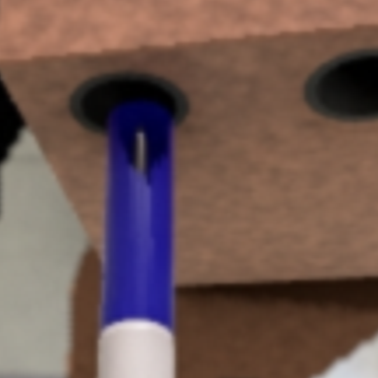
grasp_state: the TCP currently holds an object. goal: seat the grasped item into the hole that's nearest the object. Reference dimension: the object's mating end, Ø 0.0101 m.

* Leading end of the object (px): (140, 122)
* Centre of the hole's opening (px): (128, 107)
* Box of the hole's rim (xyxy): [80, 78, 177, 133]
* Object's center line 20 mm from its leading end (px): (138, 228)
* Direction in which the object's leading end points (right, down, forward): [0.02, -0.91, 0.42]
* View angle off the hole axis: 57.7°
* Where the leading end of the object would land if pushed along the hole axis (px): (141, 100)
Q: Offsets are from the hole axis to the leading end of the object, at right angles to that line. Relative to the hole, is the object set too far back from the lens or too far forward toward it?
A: Too far forward toward the lens, 2.1 mm.
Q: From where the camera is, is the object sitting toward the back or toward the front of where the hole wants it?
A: front
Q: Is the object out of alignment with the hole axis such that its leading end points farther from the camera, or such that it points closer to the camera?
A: Farther
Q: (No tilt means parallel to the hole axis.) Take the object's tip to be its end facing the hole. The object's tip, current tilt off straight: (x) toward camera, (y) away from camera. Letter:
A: y
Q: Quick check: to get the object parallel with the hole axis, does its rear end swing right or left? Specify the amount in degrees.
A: 0.5° left
